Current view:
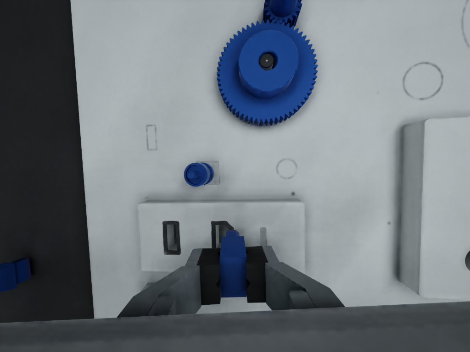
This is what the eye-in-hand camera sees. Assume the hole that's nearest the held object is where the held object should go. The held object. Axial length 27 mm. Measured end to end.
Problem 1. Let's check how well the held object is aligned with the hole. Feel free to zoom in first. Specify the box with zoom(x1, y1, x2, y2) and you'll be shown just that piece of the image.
zoom(180, 190, 280, 290)
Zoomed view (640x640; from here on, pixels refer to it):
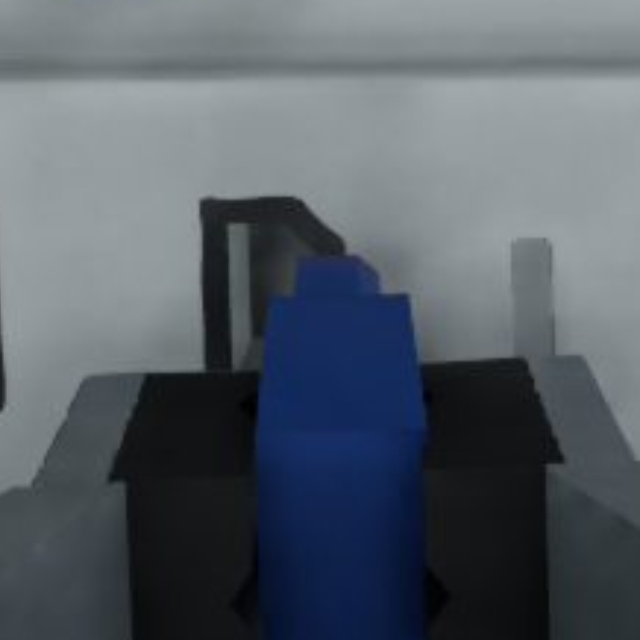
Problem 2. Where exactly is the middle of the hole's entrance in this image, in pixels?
[273, 307]
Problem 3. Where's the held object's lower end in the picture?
[338, 333]
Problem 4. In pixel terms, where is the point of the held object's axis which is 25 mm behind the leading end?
[341, 541]
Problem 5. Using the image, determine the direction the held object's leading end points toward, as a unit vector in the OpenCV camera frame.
[-0.02, -0.19, 0.98]
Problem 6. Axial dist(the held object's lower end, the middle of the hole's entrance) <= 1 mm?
No
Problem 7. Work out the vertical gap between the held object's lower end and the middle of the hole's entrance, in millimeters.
9.0 mm
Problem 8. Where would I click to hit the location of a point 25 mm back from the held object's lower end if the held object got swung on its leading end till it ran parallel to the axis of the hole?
[302, 497]
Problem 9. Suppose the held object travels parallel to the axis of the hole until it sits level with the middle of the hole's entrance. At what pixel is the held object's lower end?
[347, 293]
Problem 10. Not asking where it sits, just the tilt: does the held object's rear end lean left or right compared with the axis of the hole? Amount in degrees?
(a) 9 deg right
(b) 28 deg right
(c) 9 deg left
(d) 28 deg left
a
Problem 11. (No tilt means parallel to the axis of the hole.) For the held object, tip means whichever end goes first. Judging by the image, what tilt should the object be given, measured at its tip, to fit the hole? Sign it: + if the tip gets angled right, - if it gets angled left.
9°
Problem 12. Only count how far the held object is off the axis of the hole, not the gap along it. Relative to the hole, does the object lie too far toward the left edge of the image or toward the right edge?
It lies too far toward the right edge.
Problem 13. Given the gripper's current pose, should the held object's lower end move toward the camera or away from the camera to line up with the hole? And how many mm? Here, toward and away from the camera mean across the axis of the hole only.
Away, 4.1 mm
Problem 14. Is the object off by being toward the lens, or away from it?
Toward the lens, 4.1 mm.
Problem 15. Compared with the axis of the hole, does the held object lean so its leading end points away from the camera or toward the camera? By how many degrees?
Toward, 6 deg
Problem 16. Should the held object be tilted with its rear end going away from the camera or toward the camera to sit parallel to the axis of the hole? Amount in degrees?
Toward, 6 deg
